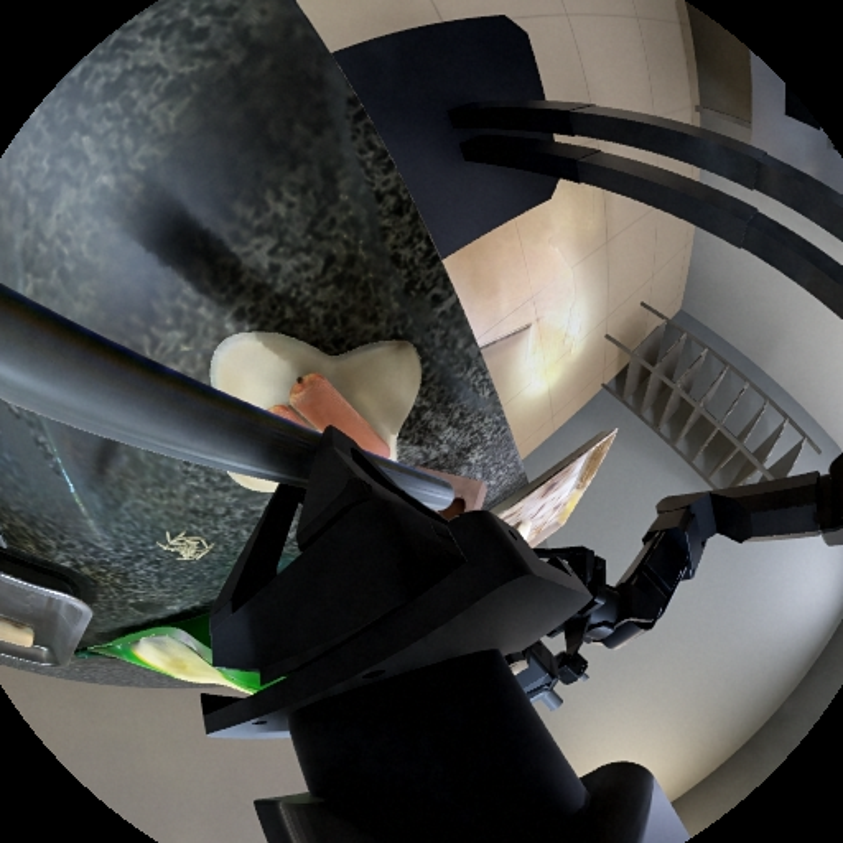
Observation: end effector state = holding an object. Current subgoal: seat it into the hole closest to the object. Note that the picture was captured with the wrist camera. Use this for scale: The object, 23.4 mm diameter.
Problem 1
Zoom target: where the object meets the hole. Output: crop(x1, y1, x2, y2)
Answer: crop(350, 400, 520, 570)
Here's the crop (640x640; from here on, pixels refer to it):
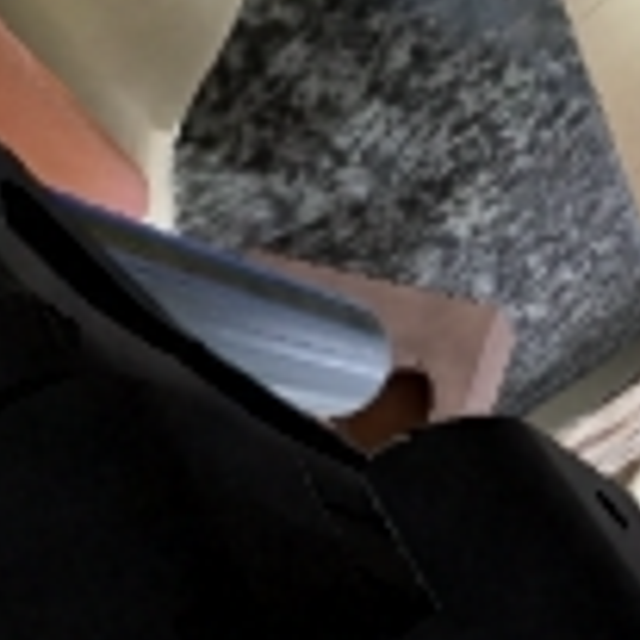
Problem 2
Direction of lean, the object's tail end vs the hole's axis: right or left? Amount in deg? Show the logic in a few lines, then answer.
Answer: Leading end at (336, 356)
50 mm back along its center line: (224, 328)
If it were straight, that would be at (247, 264)
The difference has a component of 25.8 px left
At about 5.7 px/mm, that's 25.8 / 5.7 = 4.5 mm
Its tail end leans asin(4.5 / 50) = 5° that way, so its leading end points right
Answer: left, 5°
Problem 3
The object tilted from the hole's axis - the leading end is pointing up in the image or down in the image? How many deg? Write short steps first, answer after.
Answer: Leading end at (336, 356)
50 mm back along its center line: (224, 328)
If it were straight, that would be at (247, 264)
The difference has a component of 58.5 px down in the image
At about 5.61 px/mm, that's 58.5 / 5.61 = 10.4 mm
Its tail end leans asin(10.4 / 50) = 12° that way, so its leading end points up in the image
Answer: up, 12°
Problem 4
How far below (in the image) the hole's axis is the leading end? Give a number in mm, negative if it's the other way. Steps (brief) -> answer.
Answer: Leading end at (336, 356), hole at (380, 399)
Gap along the axis ≈ 40.7 mm
Pushed straight in, it lands at (389, 411)
Its miss has a component of 12.4 px down in the image
Scale that way ≈ 4.17 px/mm
Offset = 12.4 / 4.17 = 3.0 mm
Answer: 3.0
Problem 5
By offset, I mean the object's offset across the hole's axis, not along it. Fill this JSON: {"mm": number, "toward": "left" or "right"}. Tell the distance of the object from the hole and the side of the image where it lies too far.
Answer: {"mm": 2.2, "toward": "right"}
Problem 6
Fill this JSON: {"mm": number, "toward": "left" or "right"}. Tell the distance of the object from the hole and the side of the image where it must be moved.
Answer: {"mm": 2.2, "toward": "left"}
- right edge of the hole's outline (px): (434, 393)
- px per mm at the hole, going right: 4.3
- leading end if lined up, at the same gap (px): (325, 344)
